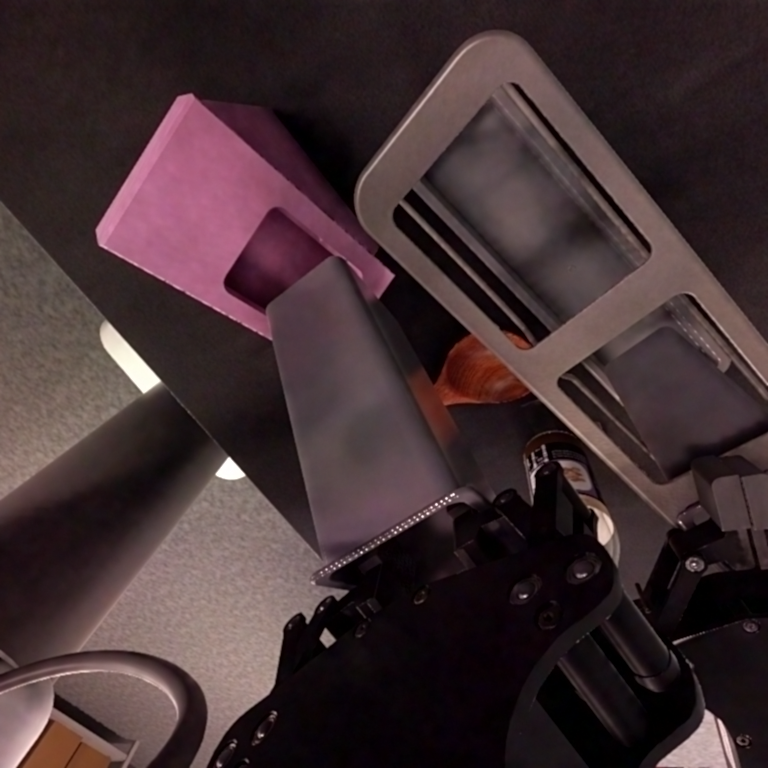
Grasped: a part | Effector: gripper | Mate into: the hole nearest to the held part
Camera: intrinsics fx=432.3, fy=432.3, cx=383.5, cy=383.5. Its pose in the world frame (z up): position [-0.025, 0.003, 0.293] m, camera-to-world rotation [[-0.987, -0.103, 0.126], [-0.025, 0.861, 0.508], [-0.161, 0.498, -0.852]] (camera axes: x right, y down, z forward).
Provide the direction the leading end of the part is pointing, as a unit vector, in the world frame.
[0.47, -0.28, -0.84]
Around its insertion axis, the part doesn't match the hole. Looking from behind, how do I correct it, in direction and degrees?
Counter-clockwise by 9°
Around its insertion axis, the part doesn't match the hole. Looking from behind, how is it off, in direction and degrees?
Clockwise by 9°
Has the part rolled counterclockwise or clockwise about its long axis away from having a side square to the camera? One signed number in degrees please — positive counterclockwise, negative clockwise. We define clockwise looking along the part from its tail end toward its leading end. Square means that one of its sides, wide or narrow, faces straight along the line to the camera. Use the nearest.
19
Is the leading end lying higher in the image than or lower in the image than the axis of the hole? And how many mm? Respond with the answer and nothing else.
15 mm lower
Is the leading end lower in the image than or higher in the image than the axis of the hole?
lower
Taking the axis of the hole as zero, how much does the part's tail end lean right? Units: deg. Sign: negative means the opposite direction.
-11
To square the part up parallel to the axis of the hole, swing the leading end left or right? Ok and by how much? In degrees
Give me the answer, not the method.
11 deg left
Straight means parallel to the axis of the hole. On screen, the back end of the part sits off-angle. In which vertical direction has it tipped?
Down
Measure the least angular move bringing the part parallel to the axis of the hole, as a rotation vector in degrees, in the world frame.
[12, -11, 11]
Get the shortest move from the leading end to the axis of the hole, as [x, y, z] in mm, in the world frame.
[8.6, -14.7, 7.3]
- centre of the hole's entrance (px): [299, 281]
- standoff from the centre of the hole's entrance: 17 mm
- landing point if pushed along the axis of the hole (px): [322, 307]
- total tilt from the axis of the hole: 20 deg
